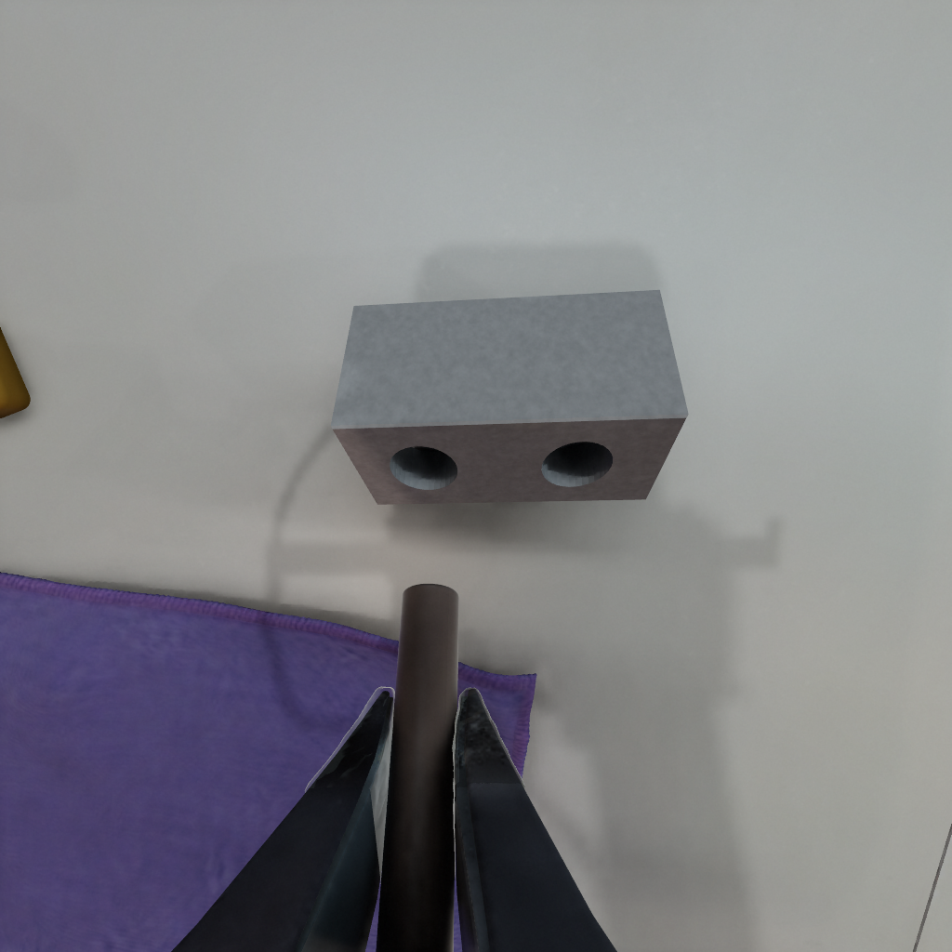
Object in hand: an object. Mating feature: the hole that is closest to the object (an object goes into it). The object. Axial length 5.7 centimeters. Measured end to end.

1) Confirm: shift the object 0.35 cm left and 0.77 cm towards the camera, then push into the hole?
Yes. It's already straight, so go ahead.
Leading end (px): (431, 594)
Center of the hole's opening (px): (424, 469)
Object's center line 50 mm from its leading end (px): (418, 895)
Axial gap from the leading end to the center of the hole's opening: 2.59 cm
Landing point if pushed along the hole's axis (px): (437, 486)
